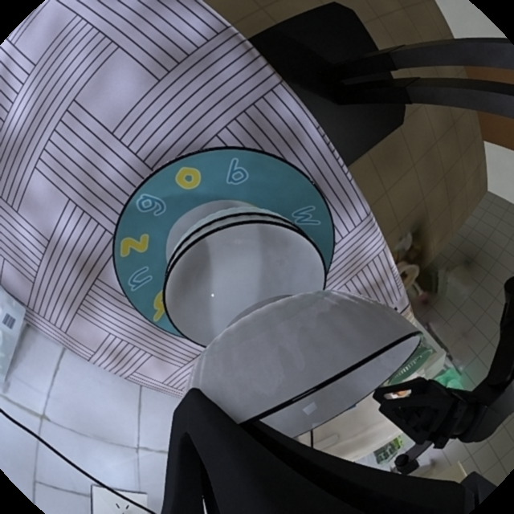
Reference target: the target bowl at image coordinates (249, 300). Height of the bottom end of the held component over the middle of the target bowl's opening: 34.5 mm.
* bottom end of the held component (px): x=268, y=330
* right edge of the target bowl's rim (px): x=324, y=273
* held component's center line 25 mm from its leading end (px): x=288, y=366
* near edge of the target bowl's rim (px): x=224, y=228
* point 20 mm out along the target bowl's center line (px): x=256, y=321
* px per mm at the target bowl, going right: 1.5
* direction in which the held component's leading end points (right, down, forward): [-0.36, -0.56, 0.75]
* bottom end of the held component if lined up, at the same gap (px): x=262, y=339
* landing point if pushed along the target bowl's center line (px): x=254, y=292

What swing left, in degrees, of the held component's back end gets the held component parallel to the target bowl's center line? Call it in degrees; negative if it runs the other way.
+6

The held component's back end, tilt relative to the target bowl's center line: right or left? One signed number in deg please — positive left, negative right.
-6

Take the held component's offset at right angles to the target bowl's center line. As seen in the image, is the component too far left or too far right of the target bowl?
Too far right

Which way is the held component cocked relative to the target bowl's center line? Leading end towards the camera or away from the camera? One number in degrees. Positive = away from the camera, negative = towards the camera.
-7

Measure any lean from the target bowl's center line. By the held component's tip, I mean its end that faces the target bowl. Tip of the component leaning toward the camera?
Yes

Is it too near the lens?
Yes

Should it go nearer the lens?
No
